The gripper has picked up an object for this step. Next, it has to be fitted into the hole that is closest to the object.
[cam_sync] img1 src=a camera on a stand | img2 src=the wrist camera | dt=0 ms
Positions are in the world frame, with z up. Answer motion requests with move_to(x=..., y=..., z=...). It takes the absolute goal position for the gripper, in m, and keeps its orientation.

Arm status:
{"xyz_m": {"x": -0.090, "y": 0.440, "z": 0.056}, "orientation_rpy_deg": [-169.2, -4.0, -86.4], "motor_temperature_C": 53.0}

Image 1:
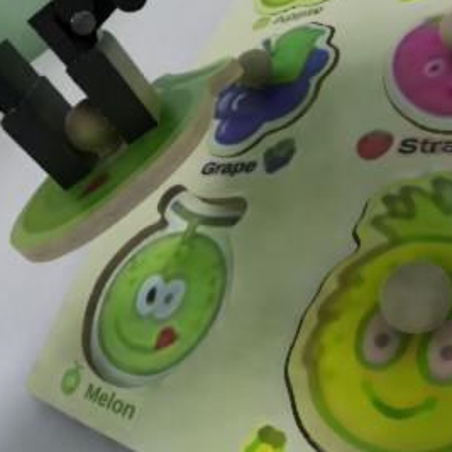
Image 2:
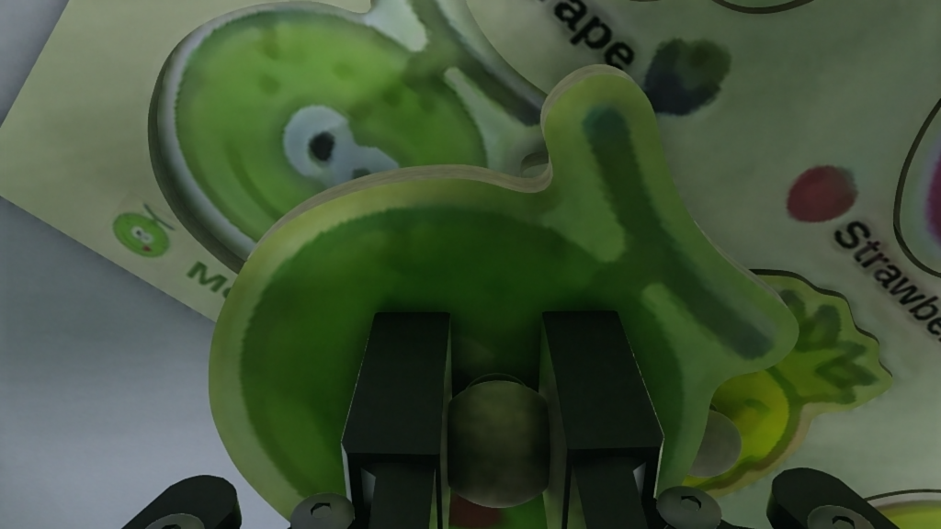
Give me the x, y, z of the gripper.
{"x": -0.090, "y": 0.440, "z": 0.056}
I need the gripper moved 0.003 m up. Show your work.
Now at {"x": -0.090, "y": 0.440, "z": 0.056}
Move by {"x": 0.000, "y": 0.000, "z": 0.003}
x: -0.090 + 0.000 = -0.090
y: 0.440 + 0.000 = 0.440
z: 0.056 + 0.003 = 0.059
Answer: move_to(x=-0.090, y=0.440, z=0.059)
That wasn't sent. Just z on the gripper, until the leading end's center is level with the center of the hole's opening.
move_to(x=-0.090, y=0.440, z=0.021)
